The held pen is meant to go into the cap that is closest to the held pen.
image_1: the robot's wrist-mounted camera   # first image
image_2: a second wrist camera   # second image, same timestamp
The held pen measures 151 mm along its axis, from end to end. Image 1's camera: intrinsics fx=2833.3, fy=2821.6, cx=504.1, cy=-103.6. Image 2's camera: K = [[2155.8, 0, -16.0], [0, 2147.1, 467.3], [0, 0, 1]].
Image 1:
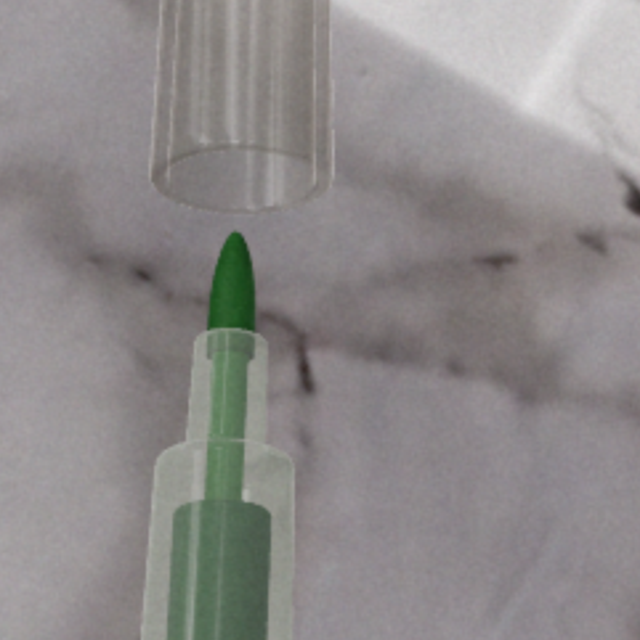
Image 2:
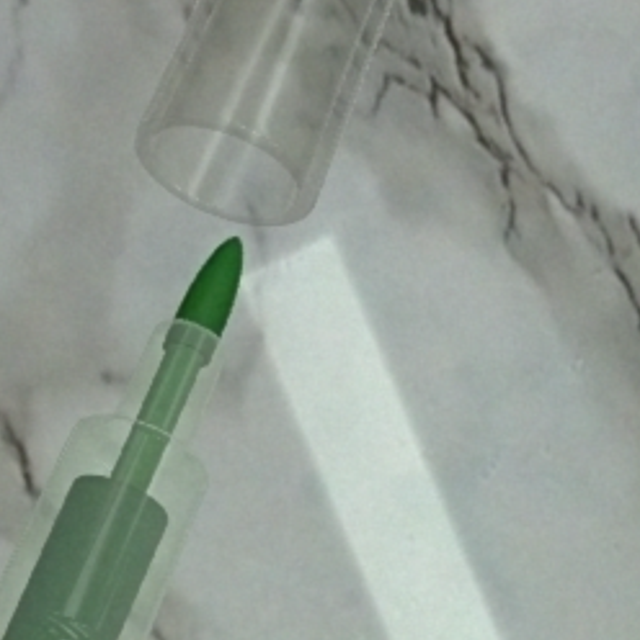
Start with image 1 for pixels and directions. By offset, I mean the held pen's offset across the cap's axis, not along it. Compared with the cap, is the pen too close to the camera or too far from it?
Too close

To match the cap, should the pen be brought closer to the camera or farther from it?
Farther
